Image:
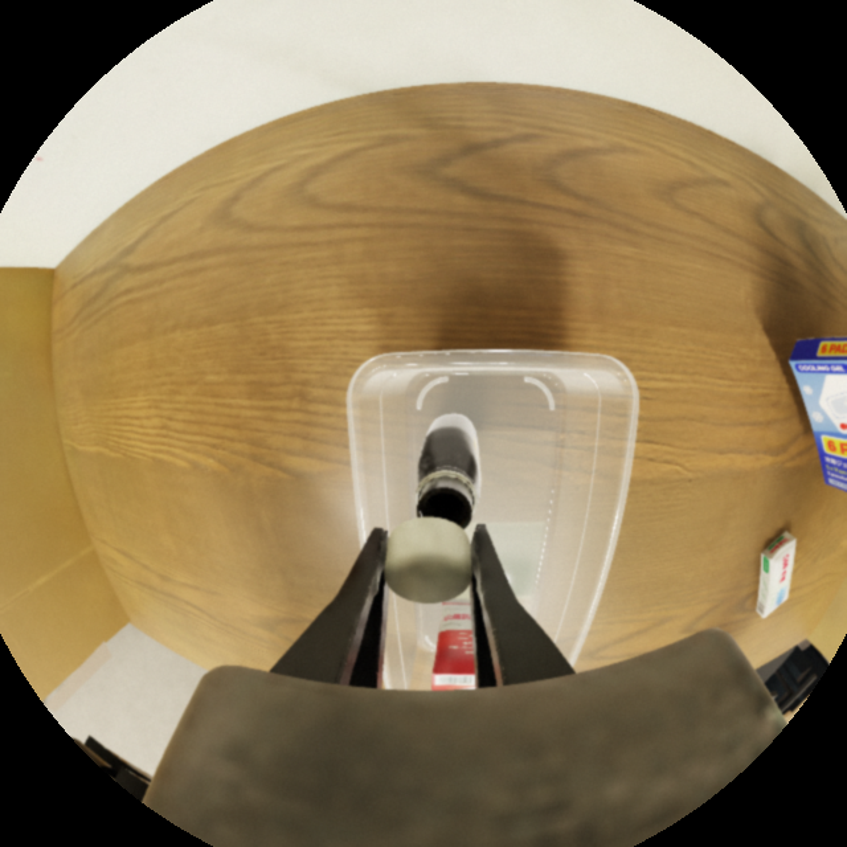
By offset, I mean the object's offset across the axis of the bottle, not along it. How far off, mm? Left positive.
3 mm

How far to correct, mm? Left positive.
-3 mm

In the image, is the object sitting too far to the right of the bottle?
No

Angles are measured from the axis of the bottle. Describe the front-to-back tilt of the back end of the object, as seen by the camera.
Leaning away from the camera

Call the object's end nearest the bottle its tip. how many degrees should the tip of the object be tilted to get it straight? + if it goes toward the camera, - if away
-11°

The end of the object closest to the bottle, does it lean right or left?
It leans left.

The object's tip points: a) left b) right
a
